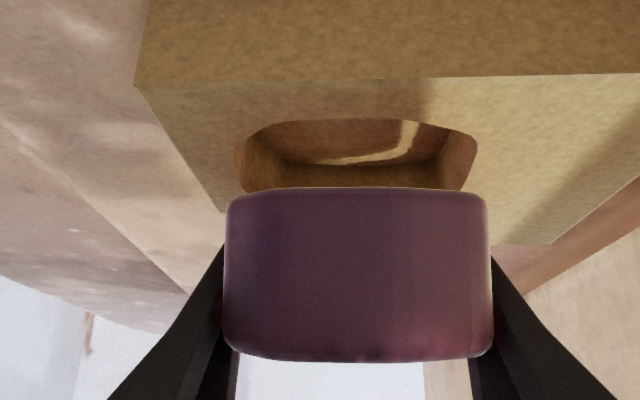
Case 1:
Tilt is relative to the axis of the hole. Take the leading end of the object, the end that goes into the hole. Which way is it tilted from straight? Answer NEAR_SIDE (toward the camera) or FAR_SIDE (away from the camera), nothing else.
NEAR_SIDE

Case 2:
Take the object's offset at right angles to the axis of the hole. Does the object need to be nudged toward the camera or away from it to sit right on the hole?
Away from it

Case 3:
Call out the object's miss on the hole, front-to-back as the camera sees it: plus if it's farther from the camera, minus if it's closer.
-3.9 mm

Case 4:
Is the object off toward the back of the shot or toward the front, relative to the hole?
Toward the front
